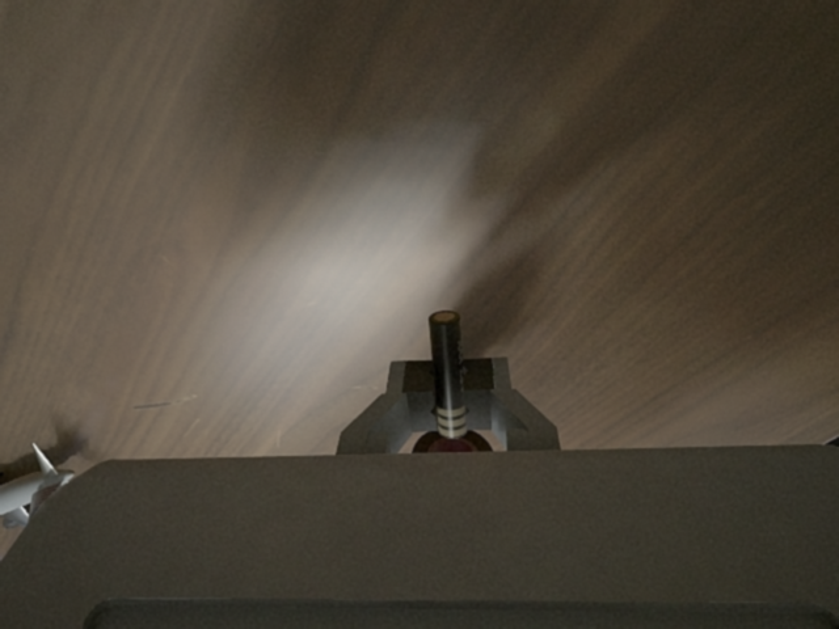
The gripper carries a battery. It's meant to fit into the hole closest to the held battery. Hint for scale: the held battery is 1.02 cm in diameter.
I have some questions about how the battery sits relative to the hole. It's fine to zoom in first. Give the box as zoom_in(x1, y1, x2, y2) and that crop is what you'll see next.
zoom_in(350, 360, 520, 530)
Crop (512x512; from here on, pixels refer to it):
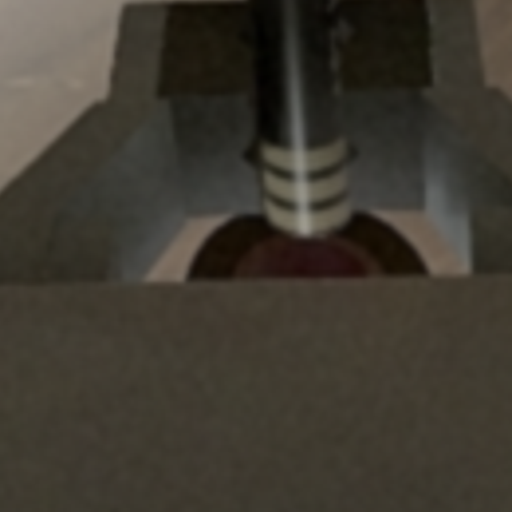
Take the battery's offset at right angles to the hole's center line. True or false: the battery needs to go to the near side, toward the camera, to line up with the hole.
True
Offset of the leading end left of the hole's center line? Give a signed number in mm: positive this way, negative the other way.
0.5
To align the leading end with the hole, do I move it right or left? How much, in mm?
Right, 0.5 mm
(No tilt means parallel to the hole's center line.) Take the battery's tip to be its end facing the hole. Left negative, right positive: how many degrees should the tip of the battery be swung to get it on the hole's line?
-6.8°
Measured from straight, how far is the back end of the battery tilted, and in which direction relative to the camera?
9.5°, away from the camera
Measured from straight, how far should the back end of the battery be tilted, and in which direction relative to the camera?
9.5°, toward the camera
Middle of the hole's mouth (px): (310,289)
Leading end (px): (310,218)
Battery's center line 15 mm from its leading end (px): (302,108)
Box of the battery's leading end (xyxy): [266, 192, 355, 246]
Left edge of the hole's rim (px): (246,284)
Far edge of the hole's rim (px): (313,241)
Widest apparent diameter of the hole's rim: 128 px
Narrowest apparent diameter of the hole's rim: 99 px
